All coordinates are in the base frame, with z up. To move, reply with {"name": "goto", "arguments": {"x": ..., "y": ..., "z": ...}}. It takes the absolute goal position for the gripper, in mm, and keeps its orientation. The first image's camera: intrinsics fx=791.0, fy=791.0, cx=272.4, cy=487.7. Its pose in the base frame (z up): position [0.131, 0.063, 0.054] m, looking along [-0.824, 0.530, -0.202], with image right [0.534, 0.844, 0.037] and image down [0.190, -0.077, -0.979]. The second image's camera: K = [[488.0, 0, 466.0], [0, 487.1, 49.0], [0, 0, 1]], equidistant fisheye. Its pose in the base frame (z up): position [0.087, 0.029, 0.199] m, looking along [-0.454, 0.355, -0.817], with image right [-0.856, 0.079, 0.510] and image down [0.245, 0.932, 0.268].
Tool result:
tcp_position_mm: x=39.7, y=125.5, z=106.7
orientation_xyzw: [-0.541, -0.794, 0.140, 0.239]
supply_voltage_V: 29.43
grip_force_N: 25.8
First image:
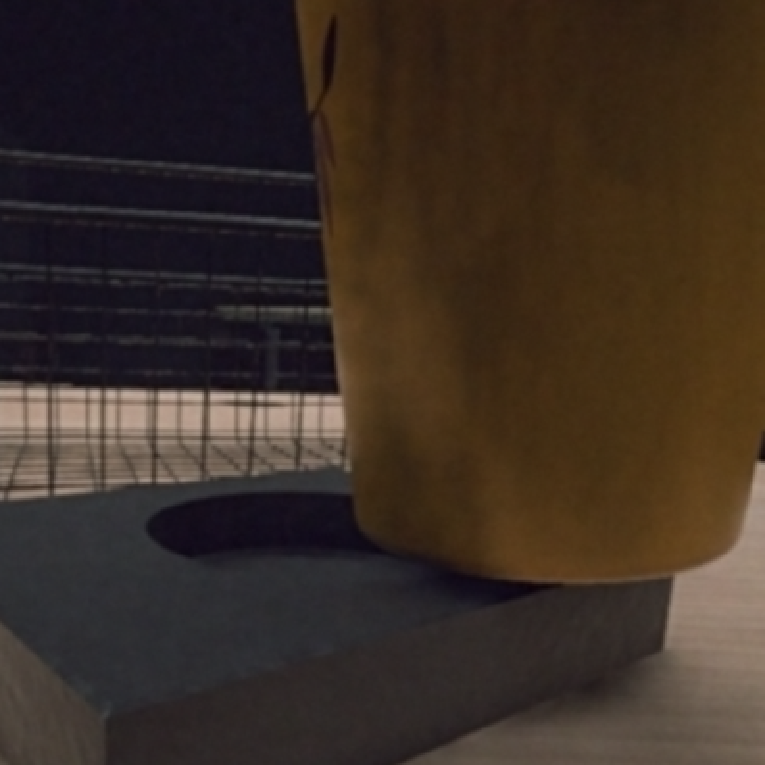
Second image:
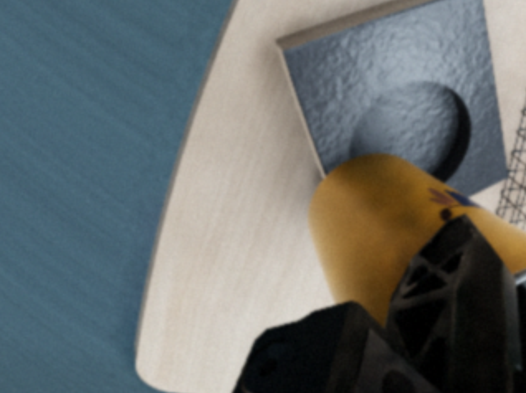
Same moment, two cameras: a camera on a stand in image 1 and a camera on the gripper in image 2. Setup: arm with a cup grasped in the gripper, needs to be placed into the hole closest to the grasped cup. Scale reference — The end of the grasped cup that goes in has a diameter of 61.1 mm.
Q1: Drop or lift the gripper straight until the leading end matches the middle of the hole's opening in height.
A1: {"name": "goto", "arguments": {"x": 39.7, "y": 125.5, "z": 102.9}}

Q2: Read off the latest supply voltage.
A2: 29.43 V

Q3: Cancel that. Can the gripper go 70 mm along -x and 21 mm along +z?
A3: {"name": "goto", "arguments": {"x": -30.3, "y": 125.5, "z": 127.7}}
